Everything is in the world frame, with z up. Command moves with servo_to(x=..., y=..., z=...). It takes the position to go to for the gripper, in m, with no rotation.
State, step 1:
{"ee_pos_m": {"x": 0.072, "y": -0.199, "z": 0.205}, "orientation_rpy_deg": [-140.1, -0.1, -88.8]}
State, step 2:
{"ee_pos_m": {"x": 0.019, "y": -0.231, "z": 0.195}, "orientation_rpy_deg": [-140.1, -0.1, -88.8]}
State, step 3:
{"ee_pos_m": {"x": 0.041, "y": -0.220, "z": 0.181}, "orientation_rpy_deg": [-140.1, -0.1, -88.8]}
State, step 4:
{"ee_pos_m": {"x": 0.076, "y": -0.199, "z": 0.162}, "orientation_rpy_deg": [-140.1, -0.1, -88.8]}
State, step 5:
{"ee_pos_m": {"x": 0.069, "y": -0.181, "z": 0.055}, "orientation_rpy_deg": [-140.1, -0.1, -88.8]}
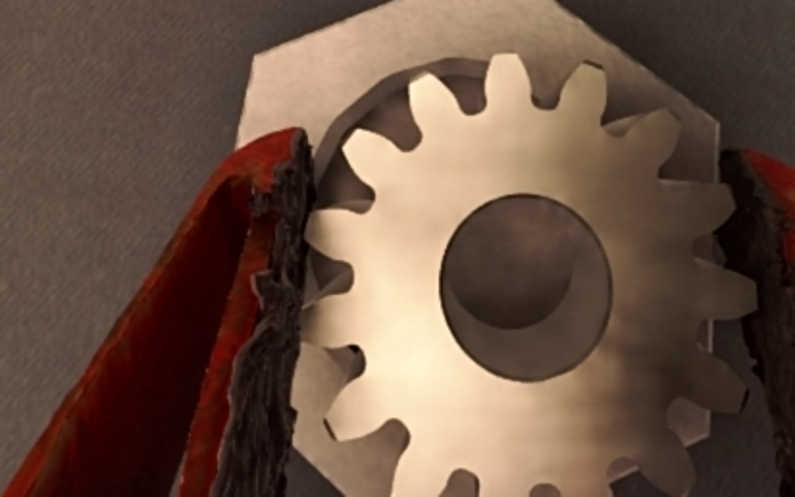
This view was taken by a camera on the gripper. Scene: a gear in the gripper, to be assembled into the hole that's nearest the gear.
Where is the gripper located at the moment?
{"x": 0.069, "y": -0.181, "z": 0.055}
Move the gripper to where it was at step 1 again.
servo_to(x=0.072, y=-0.199, z=0.205)
